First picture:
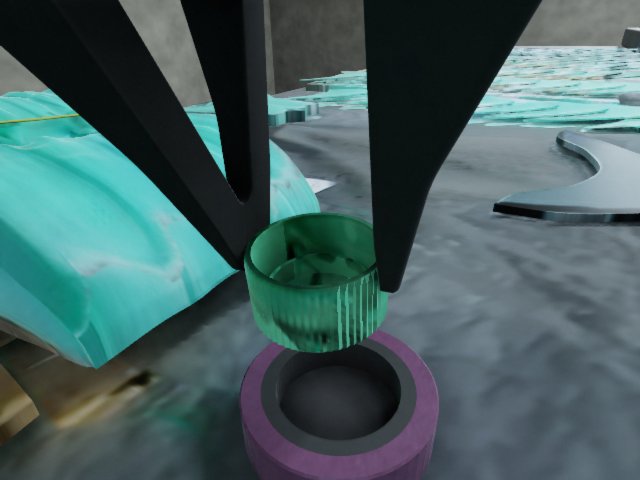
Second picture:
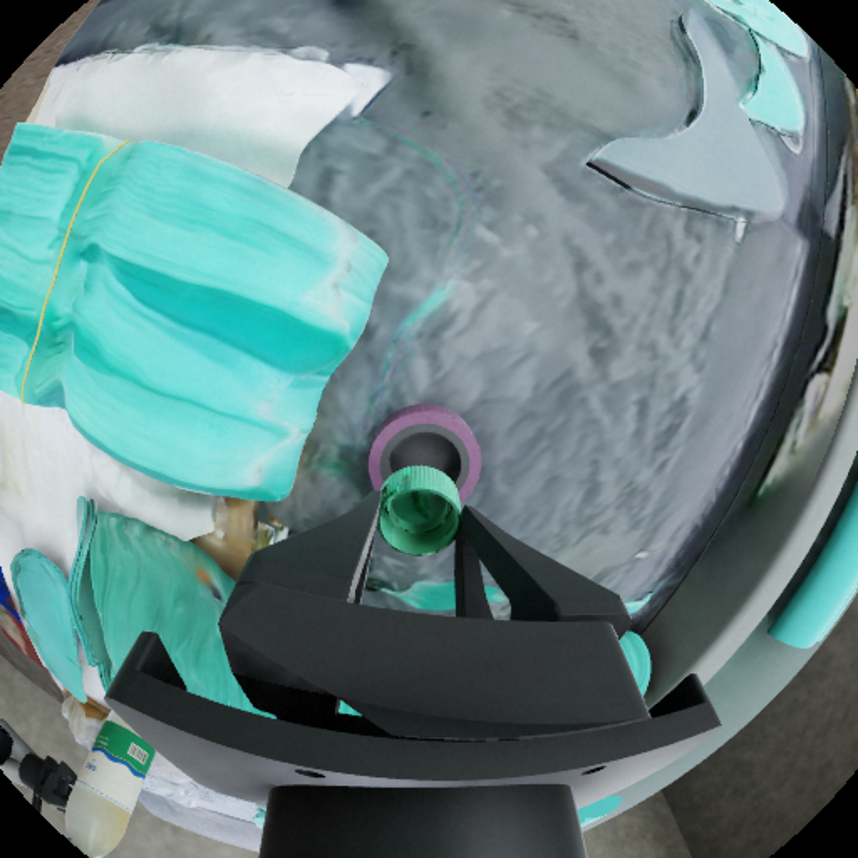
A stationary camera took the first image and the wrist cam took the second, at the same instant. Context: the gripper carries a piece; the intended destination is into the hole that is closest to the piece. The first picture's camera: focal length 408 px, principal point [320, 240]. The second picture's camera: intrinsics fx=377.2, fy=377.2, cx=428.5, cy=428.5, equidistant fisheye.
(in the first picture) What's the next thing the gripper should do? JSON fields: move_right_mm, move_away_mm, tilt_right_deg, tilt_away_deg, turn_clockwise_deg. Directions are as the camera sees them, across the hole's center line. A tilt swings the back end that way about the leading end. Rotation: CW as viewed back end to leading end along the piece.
{"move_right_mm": 4.3, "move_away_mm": 1.6, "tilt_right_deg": 2, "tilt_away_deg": 4, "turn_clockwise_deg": 0}
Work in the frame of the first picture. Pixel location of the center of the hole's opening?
[338, 384]
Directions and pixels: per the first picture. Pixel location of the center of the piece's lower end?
[320, 305]
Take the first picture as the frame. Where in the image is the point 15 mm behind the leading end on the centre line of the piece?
[316, 252]
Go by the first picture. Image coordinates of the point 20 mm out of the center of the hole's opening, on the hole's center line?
[338, 326]
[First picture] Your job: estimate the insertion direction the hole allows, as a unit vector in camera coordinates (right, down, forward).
[0.02, 0.88, 0.47]
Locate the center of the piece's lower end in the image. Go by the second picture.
[418, 499]
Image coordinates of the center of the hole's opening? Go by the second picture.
[424, 466]
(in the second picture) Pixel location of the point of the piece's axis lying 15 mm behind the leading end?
[419, 521]
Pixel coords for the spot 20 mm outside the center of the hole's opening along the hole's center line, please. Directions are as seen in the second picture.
[427, 485]
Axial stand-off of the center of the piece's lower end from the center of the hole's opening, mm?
27.8 mm
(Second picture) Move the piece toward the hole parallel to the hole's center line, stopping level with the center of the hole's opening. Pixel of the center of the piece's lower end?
[416, 471]
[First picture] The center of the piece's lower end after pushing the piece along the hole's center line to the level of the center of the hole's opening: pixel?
[322, 388]
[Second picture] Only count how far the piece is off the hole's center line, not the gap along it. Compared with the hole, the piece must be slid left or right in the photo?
Right
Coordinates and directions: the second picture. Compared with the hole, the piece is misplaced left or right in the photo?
Left
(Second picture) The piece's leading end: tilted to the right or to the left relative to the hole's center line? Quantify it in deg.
right, 2°
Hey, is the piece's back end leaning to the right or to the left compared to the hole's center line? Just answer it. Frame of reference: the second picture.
left
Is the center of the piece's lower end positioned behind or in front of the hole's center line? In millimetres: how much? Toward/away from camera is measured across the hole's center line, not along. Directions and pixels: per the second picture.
behind, 1.6 mm
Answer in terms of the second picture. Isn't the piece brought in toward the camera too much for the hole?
No
